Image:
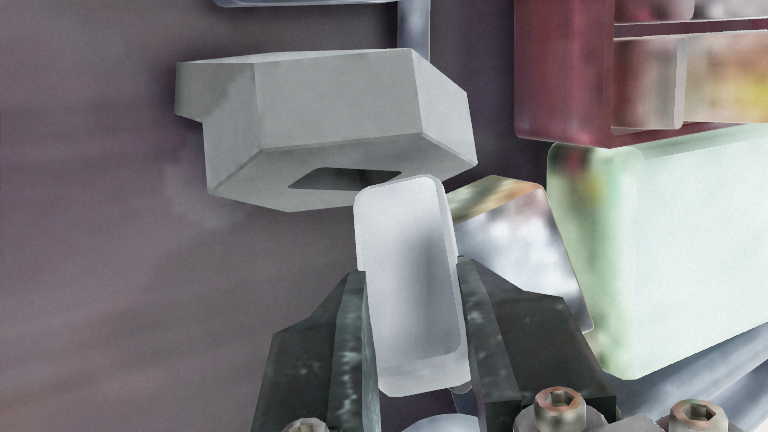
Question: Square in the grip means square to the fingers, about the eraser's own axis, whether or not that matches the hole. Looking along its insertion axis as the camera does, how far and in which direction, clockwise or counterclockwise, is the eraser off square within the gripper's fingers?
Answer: It's 8° counterclockwise off square in the fingers.
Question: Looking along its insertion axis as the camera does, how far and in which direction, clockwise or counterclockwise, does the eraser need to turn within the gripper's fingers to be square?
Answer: It needs to turn 8° clockwise in the fingers.
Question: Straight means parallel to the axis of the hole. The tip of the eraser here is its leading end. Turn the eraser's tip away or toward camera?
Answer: toward
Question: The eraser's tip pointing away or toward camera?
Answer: away
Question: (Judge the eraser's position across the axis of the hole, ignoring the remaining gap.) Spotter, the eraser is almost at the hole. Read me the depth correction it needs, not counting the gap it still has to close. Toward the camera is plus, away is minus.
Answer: -15.4 mm
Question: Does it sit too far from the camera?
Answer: No.
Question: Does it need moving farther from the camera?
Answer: Yes.
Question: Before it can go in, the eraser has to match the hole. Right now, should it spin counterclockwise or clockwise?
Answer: clockwise
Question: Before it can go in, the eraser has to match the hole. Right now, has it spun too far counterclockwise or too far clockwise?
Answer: counterclockwise
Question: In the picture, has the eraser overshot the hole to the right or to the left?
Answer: It has overshot to the right.
